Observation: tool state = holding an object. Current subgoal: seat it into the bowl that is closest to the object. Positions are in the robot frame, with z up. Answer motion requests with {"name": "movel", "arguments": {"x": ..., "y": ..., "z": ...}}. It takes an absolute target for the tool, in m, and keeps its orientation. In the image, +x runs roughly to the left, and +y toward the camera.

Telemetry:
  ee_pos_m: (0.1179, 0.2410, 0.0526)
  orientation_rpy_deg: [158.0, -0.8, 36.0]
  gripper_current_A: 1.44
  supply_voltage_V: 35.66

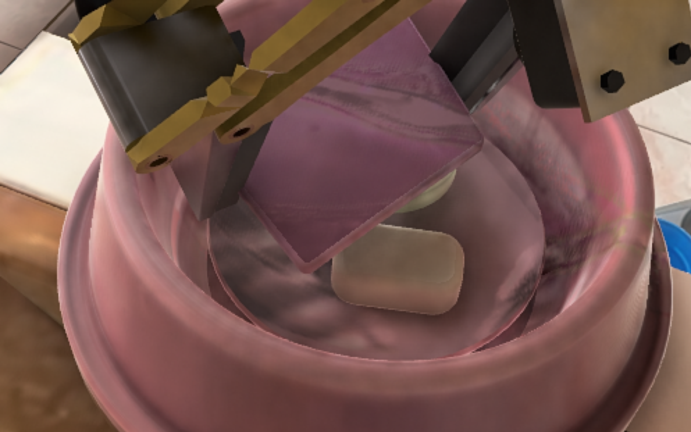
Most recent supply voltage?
35.66 V

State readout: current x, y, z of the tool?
(0.1179, 0.2410, 0.0526)
